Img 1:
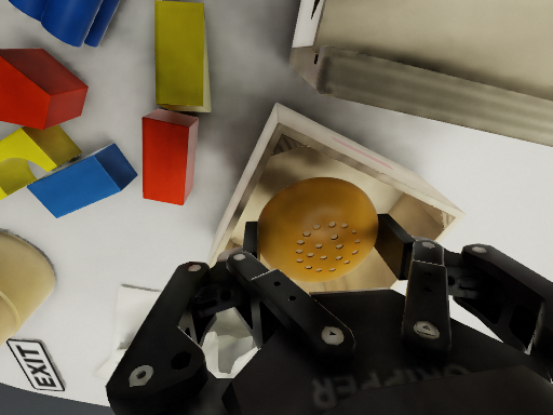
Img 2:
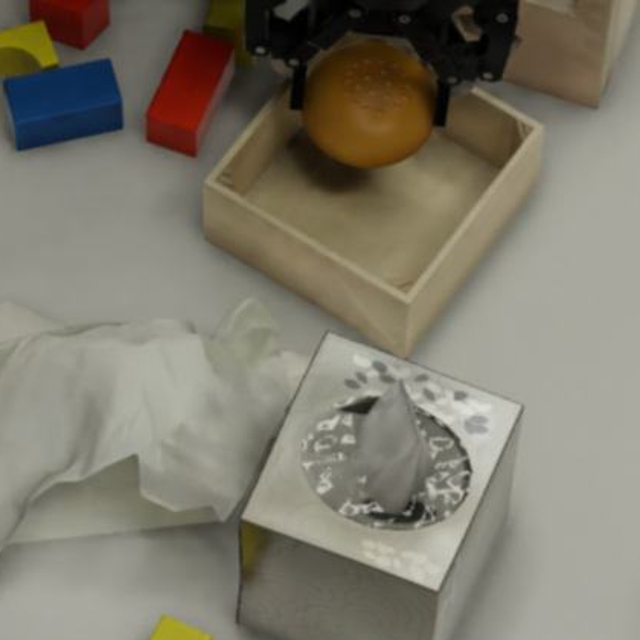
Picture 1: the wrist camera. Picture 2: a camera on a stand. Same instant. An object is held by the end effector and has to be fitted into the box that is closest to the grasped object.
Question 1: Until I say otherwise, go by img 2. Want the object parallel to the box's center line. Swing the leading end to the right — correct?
Yes
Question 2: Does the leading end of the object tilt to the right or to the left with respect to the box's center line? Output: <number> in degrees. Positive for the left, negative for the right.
3
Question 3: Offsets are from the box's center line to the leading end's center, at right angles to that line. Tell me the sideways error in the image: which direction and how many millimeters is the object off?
Left, 5.1 mm
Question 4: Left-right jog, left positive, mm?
-5.1 mm
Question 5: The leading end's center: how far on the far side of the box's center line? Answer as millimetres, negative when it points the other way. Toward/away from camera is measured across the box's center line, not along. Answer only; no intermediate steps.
24.2
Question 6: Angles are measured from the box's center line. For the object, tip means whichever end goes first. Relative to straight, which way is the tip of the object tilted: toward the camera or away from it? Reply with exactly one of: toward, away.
away
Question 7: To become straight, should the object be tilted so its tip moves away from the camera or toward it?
It should be tilted so its tip moves toward the camera.
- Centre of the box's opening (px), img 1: (323, 253)
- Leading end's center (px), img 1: (316, 230)
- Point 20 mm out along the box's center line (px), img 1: (328, 274)
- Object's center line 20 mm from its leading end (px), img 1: (322, 252)
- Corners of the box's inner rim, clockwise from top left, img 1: (283, 133), (455, 217), (348, 331), (207, 284)
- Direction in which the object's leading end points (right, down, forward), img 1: [-0.06, -0.53, 0.84]
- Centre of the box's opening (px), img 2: (375, 154)
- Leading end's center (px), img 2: (368, 107)
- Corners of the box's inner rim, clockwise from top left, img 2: (344, 20), (533, 129), (407, 293), (217, 179)
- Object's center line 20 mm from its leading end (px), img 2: (371, 89)
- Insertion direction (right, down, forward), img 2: [-0.02, 0.47, 0.88]
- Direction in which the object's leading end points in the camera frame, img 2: [-0.06, 0.42, 0.90]
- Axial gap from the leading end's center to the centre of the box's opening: 7.5 mm
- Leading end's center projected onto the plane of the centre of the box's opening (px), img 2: (368, 114)
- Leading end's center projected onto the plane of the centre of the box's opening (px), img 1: (314, 224)
